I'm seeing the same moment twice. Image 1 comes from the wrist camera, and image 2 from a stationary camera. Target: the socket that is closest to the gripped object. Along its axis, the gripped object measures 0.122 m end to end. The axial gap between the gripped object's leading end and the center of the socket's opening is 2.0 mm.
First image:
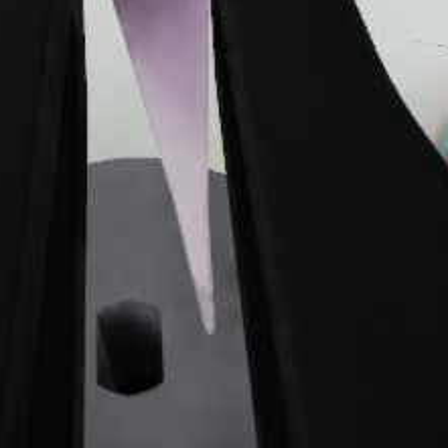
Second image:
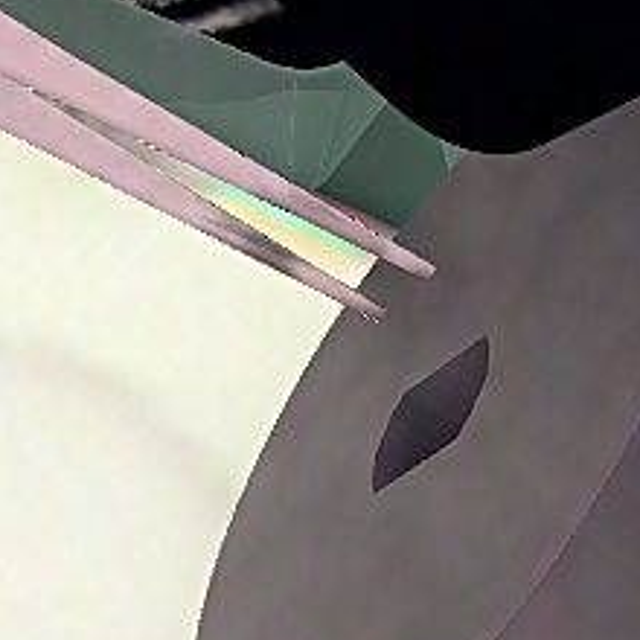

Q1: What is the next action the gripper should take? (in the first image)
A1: Tilt the gripped object's rear end 4 degrees towards the camera, pivoting on its leading end. Move the gripped object 0.87 cm left and 0.16 cm towards the camera. Then slide it straight in.
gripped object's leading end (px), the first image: [208, 307]
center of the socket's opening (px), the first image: [129, 347]
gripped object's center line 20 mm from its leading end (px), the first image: [191, 195]
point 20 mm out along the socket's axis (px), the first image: [105, 252]
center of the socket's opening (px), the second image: [430, 415]
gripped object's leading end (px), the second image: [406, 294]
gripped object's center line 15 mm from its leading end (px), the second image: [163, 161]
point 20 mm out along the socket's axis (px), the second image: [105, 221]
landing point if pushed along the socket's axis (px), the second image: [436, 313]
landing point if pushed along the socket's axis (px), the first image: [210, 315]
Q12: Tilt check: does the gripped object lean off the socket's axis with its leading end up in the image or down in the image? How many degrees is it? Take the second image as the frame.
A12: 2 degrees up
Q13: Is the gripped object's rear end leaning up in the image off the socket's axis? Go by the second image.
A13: no
